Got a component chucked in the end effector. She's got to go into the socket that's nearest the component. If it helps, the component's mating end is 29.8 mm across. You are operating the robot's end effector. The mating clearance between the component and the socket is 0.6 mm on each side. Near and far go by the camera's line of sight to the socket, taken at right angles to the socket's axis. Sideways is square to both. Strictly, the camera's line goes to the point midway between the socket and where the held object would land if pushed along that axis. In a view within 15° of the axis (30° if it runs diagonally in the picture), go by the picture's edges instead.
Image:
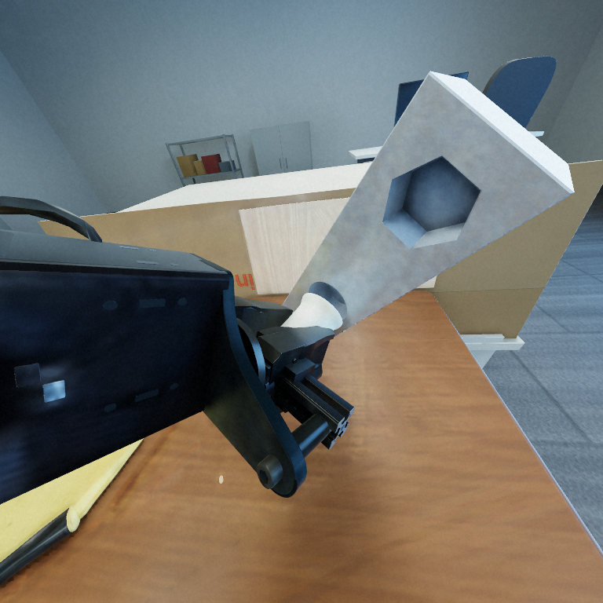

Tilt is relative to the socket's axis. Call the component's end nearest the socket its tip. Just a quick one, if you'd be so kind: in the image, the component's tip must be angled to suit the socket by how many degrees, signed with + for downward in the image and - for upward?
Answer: +7.4°

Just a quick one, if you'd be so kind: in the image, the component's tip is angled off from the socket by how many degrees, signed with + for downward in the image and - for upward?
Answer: -7.4°

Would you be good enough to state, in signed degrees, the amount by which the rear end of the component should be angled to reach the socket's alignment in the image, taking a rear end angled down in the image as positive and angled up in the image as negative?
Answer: -7.4°

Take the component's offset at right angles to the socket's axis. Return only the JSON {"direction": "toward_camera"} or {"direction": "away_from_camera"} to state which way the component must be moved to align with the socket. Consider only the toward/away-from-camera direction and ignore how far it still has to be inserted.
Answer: {"direction": "away_from_camera"}

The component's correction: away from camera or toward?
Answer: Away from the camera.

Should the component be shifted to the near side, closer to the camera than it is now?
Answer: No

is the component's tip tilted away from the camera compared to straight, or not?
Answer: no

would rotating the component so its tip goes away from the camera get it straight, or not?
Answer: yes

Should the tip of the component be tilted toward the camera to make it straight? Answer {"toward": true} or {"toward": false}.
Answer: {"toward": false}
